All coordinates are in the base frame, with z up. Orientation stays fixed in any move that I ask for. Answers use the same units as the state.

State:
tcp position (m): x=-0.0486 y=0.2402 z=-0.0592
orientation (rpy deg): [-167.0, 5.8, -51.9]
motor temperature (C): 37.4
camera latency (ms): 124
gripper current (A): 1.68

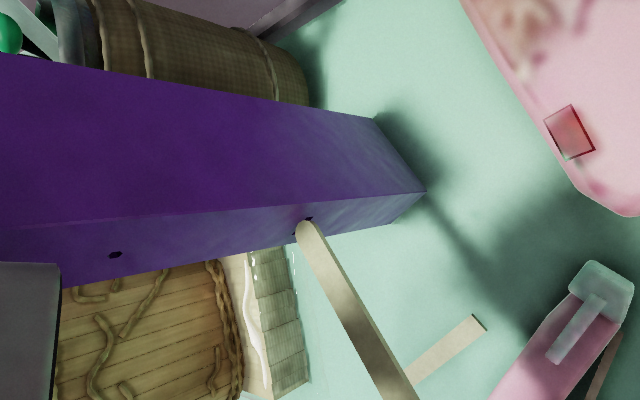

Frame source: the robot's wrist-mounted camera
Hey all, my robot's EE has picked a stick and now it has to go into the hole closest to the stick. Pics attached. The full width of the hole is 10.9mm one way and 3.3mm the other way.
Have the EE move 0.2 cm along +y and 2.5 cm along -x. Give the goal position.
x=-0.0736 y=0.2422 z=-0.0592
